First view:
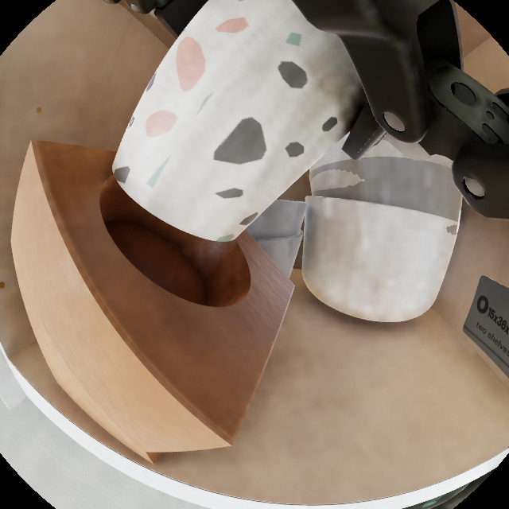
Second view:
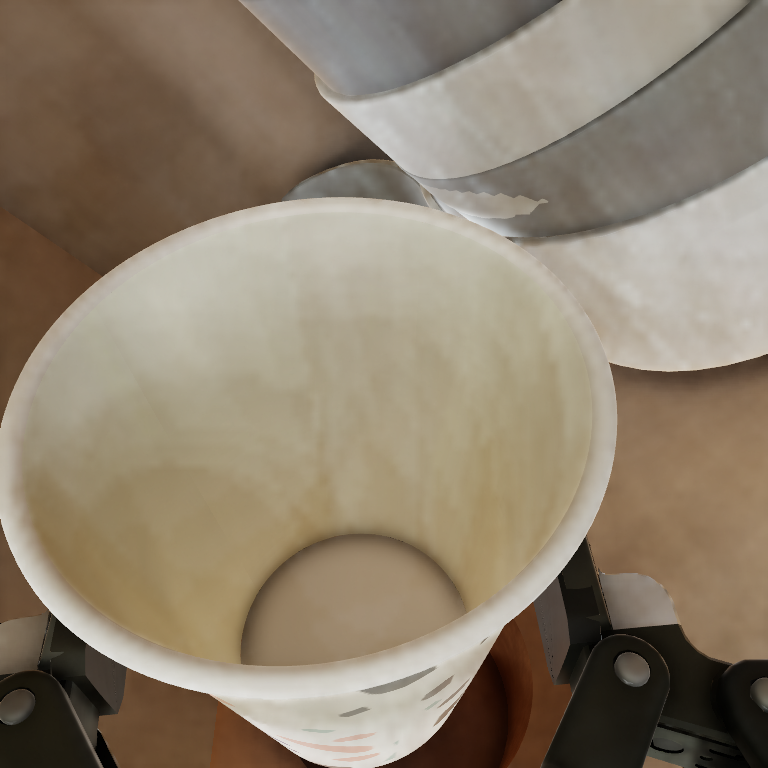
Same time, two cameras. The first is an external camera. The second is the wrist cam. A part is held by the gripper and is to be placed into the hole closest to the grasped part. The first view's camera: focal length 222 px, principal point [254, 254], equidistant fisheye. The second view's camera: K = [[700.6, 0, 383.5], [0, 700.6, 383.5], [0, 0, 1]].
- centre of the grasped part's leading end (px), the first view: [179, 193]
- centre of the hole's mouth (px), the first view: [185, 228]
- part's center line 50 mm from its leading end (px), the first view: [255, 92]
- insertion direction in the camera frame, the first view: [-0.70, 0.63, 0.33]
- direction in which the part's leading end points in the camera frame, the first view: [-0.62, 0.71, 0.34]
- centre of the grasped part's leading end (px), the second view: [356, 645]
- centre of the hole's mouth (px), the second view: [405, 668]
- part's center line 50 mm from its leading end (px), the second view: [343, 562]
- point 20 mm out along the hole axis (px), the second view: [414, 640]
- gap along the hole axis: 5.9 mm
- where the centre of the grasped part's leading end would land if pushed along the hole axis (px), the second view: [355, 653]
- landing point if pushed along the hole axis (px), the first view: [171, 203]
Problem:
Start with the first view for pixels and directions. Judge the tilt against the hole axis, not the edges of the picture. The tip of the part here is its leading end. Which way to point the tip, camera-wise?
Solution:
Away from the camera.
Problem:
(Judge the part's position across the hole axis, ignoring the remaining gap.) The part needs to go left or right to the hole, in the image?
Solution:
Right
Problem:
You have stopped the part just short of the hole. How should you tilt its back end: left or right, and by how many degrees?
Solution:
Right, 6°
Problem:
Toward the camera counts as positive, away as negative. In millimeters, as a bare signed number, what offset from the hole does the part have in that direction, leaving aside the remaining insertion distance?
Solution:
-9.3
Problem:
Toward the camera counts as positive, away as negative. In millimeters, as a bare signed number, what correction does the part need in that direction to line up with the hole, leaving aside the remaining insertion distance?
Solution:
9.3
